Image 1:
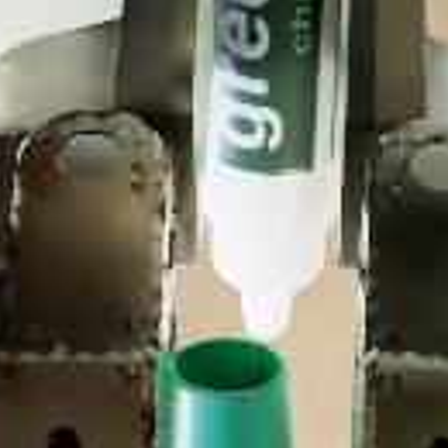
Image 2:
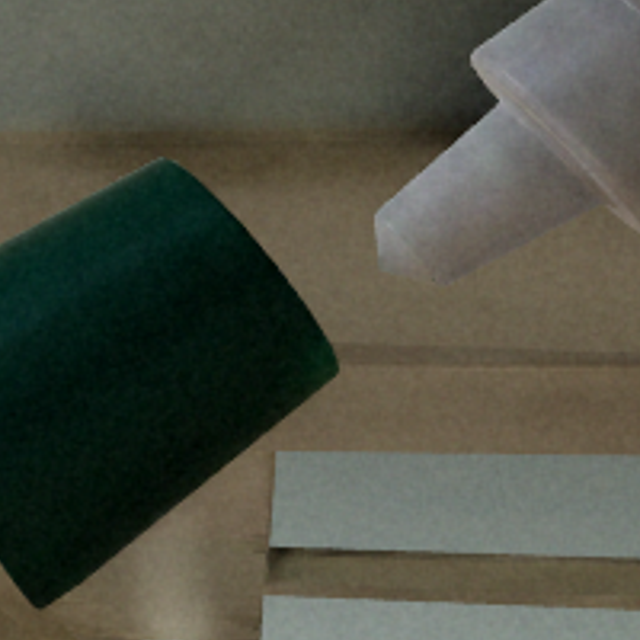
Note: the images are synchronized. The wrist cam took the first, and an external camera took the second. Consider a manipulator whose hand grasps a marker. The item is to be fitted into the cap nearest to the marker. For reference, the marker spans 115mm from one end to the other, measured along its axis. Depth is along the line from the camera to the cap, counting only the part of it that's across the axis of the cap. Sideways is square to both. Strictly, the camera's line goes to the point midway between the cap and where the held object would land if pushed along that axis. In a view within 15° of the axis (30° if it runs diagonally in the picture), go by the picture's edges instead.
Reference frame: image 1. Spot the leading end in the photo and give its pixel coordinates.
(265, 337)
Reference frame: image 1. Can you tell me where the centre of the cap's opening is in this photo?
(227, 365)
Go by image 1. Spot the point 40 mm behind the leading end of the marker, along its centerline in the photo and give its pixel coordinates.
(276, 57)
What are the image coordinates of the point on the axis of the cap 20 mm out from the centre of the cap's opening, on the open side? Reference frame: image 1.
(228, 218)
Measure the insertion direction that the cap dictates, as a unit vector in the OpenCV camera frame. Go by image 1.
[-0.07, 0.85, 0.53]
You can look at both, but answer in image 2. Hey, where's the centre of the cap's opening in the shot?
(247, 260)
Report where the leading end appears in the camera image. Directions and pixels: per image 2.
(379, 270)
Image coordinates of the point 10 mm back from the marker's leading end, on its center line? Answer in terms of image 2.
(526, 169)
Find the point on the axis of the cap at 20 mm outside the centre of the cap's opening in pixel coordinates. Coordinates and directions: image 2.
(520, 80)
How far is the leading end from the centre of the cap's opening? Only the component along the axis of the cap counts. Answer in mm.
5.2 mm
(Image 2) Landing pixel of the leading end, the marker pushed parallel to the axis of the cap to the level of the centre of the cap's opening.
(305, 318)
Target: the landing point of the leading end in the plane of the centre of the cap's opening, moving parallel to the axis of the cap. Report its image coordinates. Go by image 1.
(264, 374)
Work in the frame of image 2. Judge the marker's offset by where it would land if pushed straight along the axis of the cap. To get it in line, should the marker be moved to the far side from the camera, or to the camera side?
To the far side from the camera, 2.7 mm.
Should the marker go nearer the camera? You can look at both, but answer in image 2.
No
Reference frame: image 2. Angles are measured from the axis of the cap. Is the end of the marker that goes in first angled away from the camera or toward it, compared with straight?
away
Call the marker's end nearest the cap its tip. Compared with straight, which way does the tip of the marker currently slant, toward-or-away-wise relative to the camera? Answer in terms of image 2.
Away from the camera
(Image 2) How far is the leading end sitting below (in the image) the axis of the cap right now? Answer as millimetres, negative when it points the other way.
4.2
